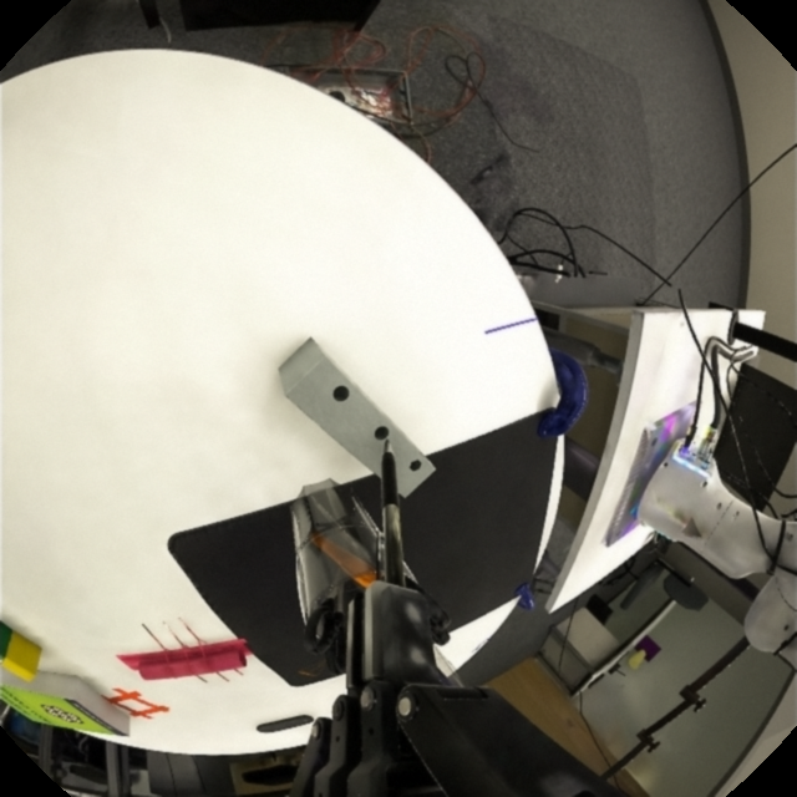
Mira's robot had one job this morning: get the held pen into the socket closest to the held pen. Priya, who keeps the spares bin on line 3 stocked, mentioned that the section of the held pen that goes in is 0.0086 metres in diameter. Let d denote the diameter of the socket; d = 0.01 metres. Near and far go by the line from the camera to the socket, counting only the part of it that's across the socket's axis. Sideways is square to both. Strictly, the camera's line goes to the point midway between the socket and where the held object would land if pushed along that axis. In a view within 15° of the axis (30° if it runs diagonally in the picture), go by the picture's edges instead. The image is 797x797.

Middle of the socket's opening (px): (381, 433)
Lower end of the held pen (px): (387, 440)
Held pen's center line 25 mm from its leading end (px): (388, 461)
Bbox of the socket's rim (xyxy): [374, 426, 388, 439]
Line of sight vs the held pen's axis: 30°
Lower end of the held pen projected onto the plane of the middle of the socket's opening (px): (384, 436)

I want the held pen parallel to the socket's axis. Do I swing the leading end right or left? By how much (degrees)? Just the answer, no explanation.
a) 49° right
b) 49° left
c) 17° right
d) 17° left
d

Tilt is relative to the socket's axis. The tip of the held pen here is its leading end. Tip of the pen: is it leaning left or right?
Right.

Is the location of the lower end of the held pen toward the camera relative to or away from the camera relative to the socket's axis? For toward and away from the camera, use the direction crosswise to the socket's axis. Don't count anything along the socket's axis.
Away

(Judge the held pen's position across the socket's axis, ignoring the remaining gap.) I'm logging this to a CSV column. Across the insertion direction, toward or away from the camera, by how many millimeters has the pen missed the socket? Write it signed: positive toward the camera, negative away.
-4
